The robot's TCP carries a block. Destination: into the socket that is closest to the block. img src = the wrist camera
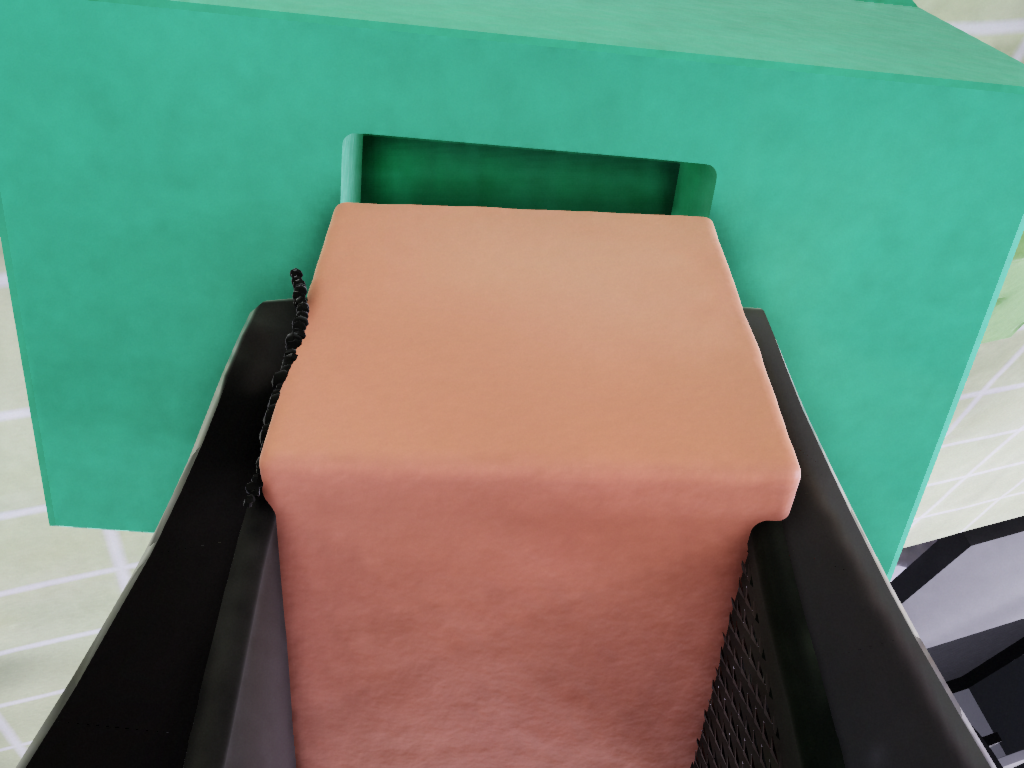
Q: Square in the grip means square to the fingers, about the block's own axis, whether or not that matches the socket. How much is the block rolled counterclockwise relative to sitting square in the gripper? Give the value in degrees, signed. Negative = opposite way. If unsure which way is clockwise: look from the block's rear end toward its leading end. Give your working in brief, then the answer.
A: Across its leading end, its midline runs from (339, 361) to (687, 375)
Square in the fingers, that would run from (339, 360) to (687, 375)
So it's rolled about 0°
Answer: 0
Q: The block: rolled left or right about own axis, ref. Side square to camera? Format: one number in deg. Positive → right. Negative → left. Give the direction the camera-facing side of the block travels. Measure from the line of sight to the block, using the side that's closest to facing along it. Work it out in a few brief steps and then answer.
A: Across its leading end, its midline runs from (339, 361) to (687, 375)
Square to the camera, that would run from (340, 369) to (688, 367)
So it's rolled about 3° right
Answer: 3
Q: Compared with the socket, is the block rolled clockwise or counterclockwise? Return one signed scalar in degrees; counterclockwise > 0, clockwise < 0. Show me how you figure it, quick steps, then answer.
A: Across its leading end, its midline runs from (339, 361) to (687, 375)
Matched to the socket, that would run from (339, 354) to (685, 382)
So it's rolled about 3° counterclockwise
Answer: 3
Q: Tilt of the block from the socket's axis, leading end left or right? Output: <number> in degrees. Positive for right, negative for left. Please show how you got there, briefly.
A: Leading end at (514, 368)
30 mm back along its center line: (515, 598)
If it were straight, that would be at (518, 569)
The difference has a component of 3.2 px left
At about 13.38 px/mm, that's 3.2 / 13.38 = 0.2 mm
Its rear end leans asin(0.2 / 30) = 0° that way
Answer: 0
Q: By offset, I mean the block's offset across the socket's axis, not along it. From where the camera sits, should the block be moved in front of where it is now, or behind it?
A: in front
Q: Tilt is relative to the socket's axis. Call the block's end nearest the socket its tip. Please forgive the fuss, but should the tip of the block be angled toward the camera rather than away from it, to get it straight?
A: No
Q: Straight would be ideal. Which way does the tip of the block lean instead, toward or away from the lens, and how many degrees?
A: Toward the lens, 6°
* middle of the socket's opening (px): (512, 321)
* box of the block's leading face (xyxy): [329, 199, 717, 504]
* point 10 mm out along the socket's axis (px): (512, 369)
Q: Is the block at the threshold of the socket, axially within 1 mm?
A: no
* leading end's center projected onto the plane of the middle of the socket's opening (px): (513, 338)
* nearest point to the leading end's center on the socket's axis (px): (512, 350)
